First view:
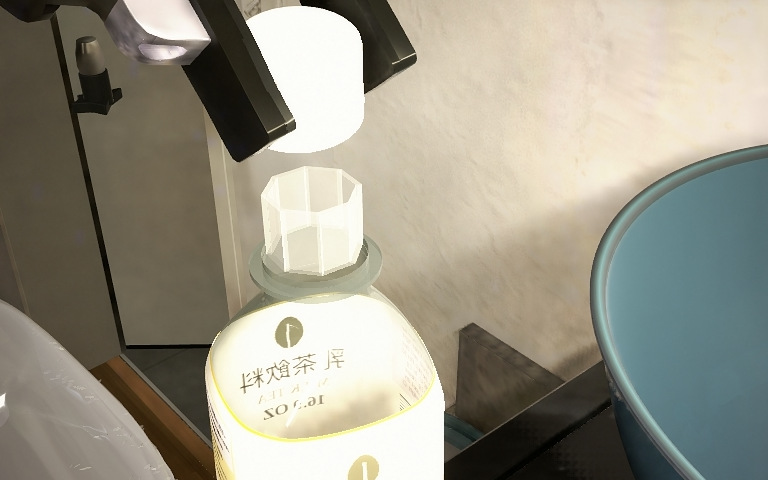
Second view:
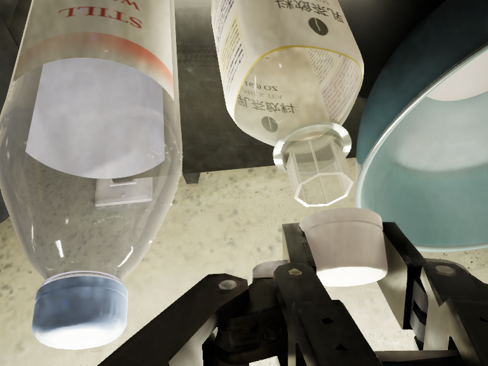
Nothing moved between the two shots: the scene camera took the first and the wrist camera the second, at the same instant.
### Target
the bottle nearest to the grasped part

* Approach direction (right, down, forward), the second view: [-0.13, -0.80, 0.58]
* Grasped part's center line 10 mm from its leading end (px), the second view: [342, 249]
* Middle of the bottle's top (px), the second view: [323, 190]
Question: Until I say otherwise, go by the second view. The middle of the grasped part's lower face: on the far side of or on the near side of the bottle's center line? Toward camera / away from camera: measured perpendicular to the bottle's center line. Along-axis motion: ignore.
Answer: Near side
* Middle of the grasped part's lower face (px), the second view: [339, 223]
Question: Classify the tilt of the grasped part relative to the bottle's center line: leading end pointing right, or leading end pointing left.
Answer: Right
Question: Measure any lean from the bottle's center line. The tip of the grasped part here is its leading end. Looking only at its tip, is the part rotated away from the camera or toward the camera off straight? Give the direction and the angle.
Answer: Toward the camera, 7°
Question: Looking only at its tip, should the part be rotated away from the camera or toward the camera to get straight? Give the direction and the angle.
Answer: Away from the camera, 7°
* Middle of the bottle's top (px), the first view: [311, 189]
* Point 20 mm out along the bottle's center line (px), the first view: [307, 111]
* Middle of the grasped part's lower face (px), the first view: [300, 112]
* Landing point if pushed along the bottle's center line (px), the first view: [304, 180]
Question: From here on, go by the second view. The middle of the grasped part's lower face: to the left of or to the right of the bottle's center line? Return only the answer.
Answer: Right
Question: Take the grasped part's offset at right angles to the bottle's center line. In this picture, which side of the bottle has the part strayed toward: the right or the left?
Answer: It has strayed toward the right.
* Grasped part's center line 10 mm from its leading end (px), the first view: [298, 76]
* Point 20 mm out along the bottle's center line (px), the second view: [336, 234]
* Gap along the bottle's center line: 17.9 mm
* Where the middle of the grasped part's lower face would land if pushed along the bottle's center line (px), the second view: [327, 183]
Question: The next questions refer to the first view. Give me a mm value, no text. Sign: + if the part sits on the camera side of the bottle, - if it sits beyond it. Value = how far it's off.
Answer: -4.1
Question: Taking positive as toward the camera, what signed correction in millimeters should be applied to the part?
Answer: +4.1 mm
